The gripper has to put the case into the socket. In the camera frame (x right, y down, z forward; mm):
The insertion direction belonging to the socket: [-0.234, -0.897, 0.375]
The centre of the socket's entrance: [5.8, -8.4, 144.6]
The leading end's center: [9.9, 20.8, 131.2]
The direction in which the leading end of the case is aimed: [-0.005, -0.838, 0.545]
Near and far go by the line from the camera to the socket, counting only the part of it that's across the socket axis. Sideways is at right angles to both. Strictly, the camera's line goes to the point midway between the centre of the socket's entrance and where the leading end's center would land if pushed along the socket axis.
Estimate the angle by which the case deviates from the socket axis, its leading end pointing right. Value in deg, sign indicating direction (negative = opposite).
11
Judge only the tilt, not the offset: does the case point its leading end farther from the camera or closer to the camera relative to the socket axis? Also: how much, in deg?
farther, 12 degrees
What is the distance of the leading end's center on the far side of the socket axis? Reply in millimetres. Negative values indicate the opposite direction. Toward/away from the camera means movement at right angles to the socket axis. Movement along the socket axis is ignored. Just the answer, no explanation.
-1.6
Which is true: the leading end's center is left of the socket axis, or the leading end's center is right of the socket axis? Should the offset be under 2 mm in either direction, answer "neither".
left
